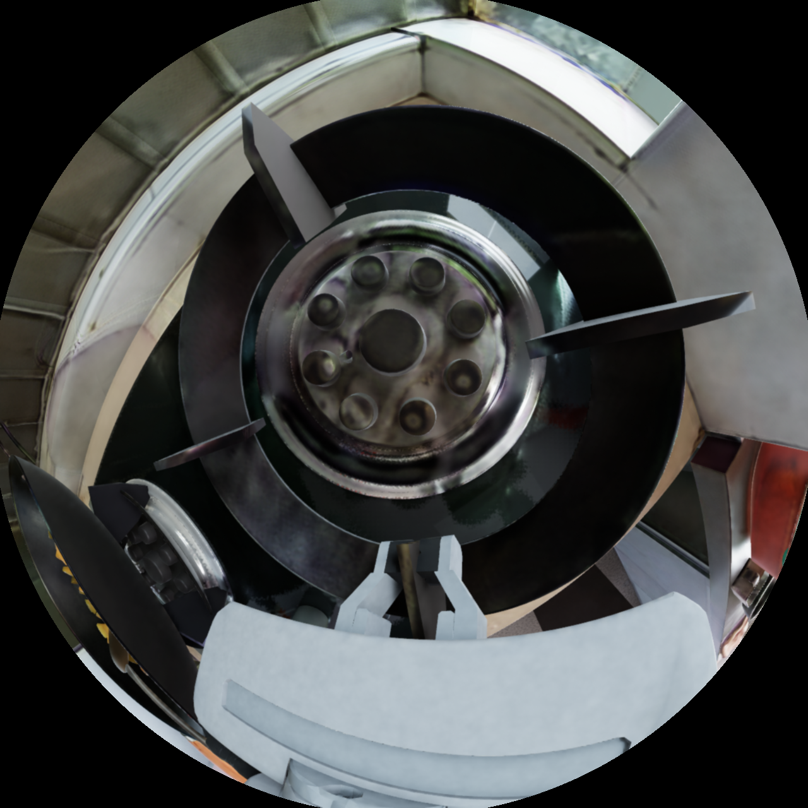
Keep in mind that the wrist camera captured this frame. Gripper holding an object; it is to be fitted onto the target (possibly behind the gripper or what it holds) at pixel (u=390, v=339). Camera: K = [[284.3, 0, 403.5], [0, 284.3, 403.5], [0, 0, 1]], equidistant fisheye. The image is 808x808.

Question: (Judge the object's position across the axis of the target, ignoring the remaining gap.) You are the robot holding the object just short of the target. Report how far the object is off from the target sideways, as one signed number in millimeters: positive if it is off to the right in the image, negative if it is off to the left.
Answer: +7.1 mm
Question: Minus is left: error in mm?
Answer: 7.1 mm
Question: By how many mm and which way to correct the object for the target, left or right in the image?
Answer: 7.1 mm left
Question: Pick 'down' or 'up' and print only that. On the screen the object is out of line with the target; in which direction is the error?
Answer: down
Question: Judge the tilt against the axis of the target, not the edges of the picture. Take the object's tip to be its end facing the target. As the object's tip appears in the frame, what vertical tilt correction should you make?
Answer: Tip tilted down
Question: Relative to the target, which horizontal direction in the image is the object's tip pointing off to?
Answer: Right
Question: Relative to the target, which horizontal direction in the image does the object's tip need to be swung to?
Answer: Left
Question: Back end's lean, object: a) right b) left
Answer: b
